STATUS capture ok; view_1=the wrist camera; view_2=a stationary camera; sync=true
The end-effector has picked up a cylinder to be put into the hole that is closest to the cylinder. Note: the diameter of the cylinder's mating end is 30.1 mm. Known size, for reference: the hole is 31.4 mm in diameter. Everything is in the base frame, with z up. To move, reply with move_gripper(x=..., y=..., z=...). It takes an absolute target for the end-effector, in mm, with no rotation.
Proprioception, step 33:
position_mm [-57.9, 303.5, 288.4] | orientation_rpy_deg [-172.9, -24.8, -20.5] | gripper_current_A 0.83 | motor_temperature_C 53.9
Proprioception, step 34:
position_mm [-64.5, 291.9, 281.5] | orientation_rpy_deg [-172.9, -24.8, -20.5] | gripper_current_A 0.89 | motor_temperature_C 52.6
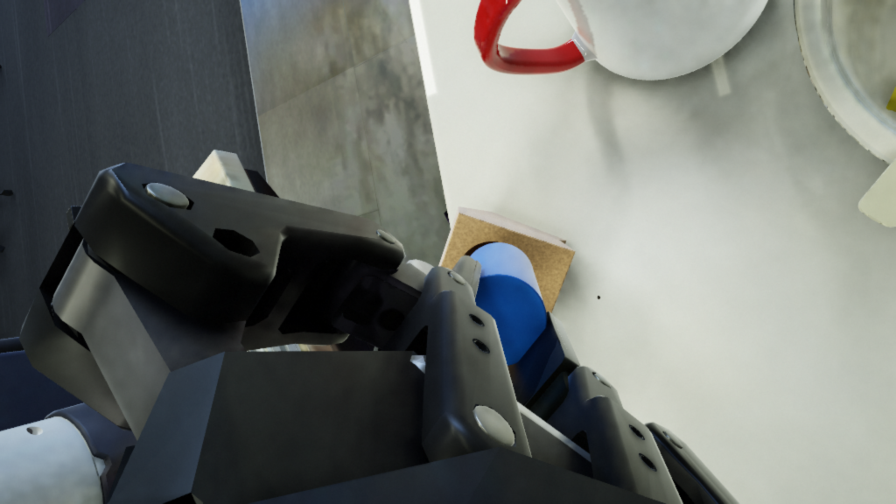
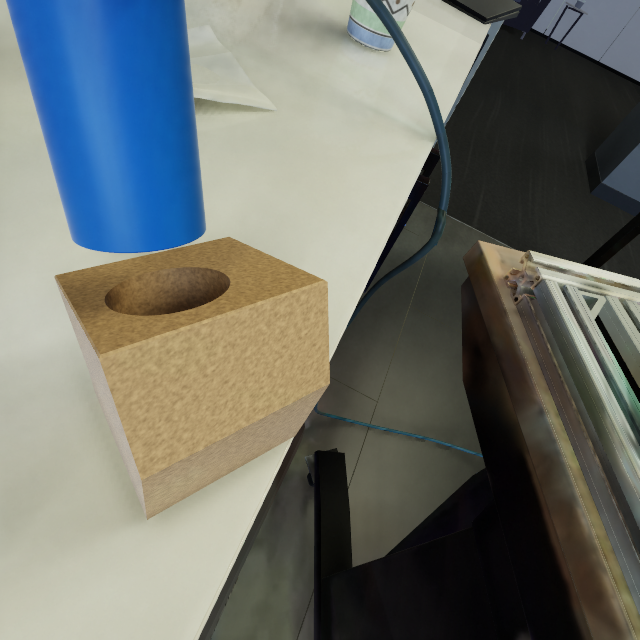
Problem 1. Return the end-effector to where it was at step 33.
move_gripper(x=-57.9, y=303.5, z=288.4)
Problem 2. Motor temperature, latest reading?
52.6 C
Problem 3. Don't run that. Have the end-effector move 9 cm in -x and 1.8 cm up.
move_gripper(x=-154.5, y=291.9, z=299.5)
